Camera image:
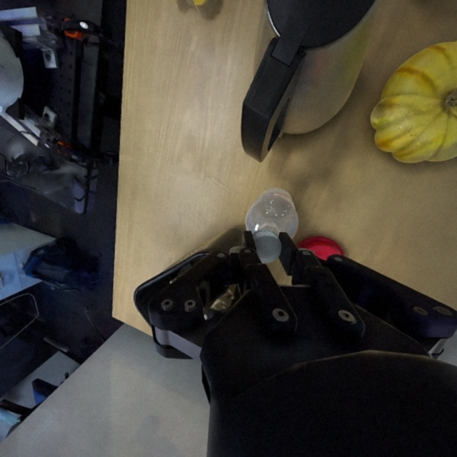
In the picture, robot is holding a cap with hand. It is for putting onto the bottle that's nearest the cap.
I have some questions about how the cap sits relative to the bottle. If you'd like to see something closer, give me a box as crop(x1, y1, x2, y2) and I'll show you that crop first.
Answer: crop(210, 180, 310, 280)
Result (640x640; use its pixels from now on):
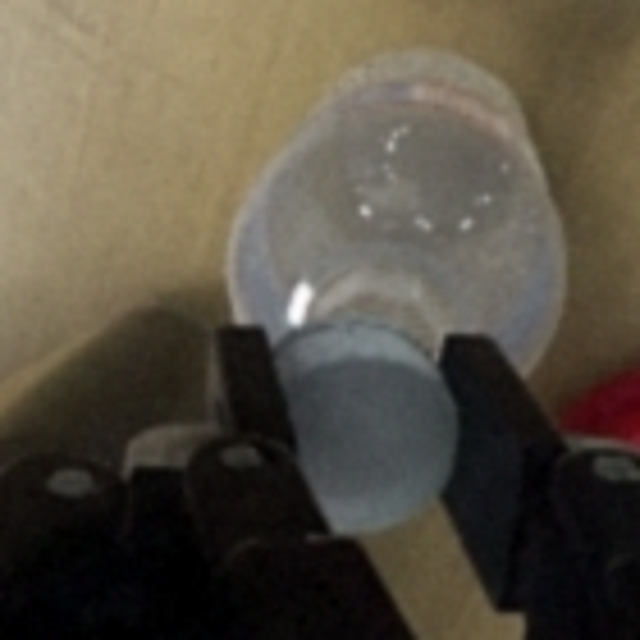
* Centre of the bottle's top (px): (374, 353)
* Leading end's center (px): (344, 407)
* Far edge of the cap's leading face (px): (323, 494)
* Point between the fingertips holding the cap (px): (344, 391)
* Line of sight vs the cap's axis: 28°
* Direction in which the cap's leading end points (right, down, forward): [0.01, -0.37, 0.93]
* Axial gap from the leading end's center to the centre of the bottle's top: 20.4 mm
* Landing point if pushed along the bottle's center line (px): (355, 360)
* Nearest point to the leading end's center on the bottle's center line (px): (365, 399)

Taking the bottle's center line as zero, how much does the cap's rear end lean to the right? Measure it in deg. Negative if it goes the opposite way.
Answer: 15

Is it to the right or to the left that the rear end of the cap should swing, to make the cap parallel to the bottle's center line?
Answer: Left

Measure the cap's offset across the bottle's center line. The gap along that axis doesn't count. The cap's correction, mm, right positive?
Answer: 2.6 mm

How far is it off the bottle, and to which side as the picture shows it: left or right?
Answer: 2.6 mm to the left
